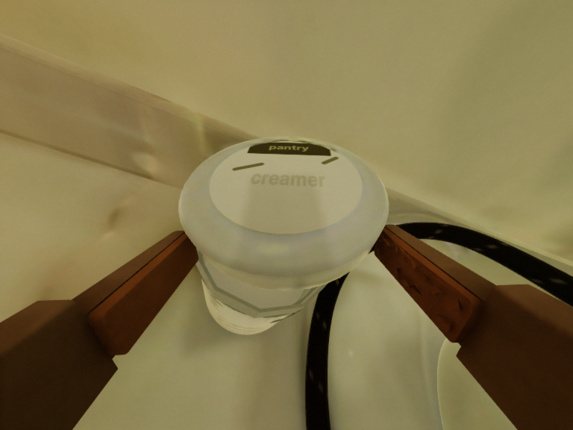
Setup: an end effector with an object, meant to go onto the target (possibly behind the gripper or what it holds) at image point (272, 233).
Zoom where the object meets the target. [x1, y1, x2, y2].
[90, 50, 420, 380]
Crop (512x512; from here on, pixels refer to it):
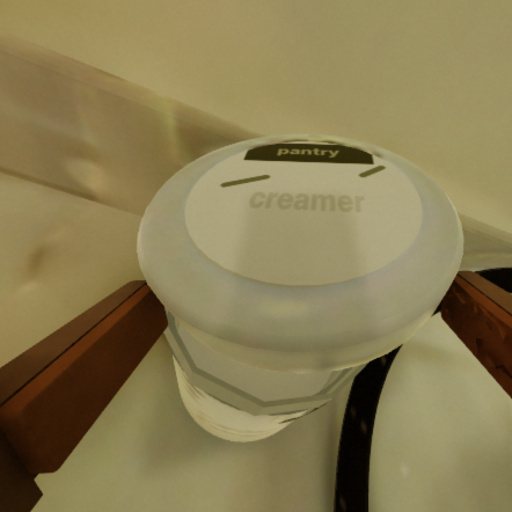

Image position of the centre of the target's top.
x=282, y=285

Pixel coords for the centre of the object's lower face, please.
x=302, y=237

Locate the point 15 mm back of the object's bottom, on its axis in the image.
x=302, y=200

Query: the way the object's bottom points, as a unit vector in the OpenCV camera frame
[0.01, 0.67, 0.75]

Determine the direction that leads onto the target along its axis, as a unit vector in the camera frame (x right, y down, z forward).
[-0.34, 0.63, 0.70]

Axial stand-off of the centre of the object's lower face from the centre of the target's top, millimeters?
20.7 mm

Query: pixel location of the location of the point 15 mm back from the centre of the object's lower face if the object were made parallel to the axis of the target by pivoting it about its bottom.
x=319, y=202

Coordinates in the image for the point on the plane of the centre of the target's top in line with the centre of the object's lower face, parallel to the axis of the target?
x=285, y=273

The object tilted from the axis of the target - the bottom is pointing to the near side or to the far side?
Far side

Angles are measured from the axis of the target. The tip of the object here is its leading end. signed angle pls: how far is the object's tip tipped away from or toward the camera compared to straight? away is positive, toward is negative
+7°

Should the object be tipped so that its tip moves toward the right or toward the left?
Its tip should move toward the left.

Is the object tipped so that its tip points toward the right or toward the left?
Its tip points toward the right.

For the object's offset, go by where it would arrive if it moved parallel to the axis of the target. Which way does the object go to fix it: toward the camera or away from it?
Toward the camera, 5.8 mm.

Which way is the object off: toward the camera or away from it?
Away from the camera, 5.8 mm.
